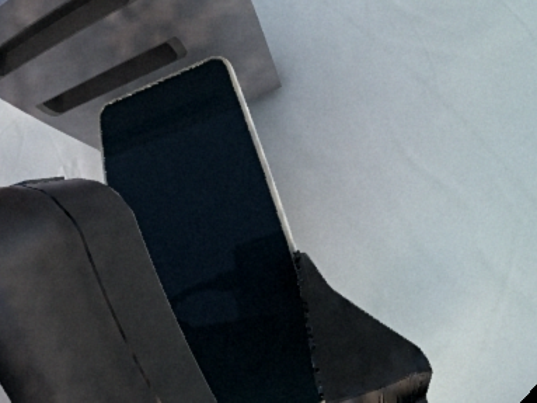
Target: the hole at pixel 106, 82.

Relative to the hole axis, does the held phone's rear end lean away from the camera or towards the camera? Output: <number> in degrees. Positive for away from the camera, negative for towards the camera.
0.1

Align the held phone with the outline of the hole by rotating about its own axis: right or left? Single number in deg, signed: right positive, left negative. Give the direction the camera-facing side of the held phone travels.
-0.5
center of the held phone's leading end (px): (159, 83)
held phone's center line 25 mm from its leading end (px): (168, 124)
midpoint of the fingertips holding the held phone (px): (209, 287)
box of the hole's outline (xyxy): [42, 43, 177, 112]
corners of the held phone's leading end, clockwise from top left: (101, 103), (217, 52), (222, 62), (110, 110)
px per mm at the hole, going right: 1.8
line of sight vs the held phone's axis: 55.9°
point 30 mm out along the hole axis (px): (111, 130)
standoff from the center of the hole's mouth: 7 mm
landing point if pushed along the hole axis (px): (157, 72)
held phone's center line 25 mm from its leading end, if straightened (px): (168, 124)
